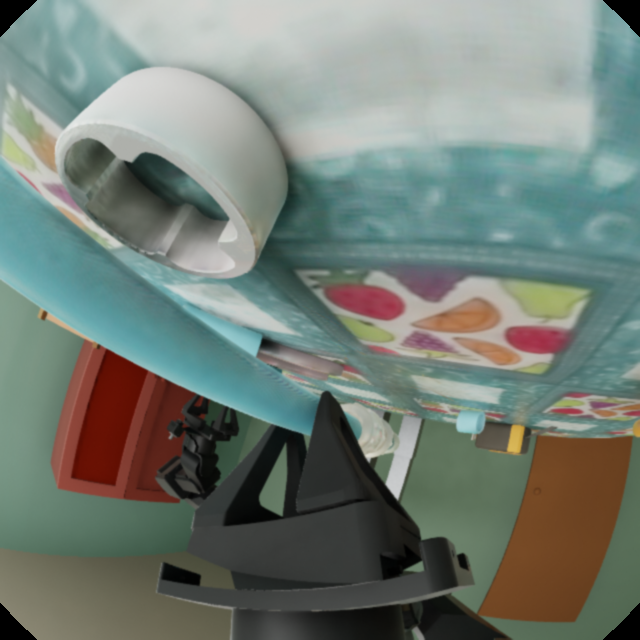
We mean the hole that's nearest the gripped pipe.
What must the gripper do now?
Swing the gripped pipe's rear end 6° nearer to the camera, pivoting on its leading end. Shift the gripped pipe 2 mm toward the top of the picture and 4 mm further from the camera. Then slide it straight in.

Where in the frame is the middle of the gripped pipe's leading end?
(347, 430)

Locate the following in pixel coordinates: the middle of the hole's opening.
(347, 427)

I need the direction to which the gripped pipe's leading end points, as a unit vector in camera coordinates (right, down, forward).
[0.45, 0.48, 0.75]

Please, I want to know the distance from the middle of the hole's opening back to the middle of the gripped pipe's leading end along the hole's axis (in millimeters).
8 mm

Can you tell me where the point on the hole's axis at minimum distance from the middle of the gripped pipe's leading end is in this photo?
(343, 425)

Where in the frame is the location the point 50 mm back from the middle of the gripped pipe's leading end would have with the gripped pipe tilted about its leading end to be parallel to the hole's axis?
(320, 419)

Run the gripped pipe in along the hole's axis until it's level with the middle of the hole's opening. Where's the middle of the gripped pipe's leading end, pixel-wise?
(351, 432)
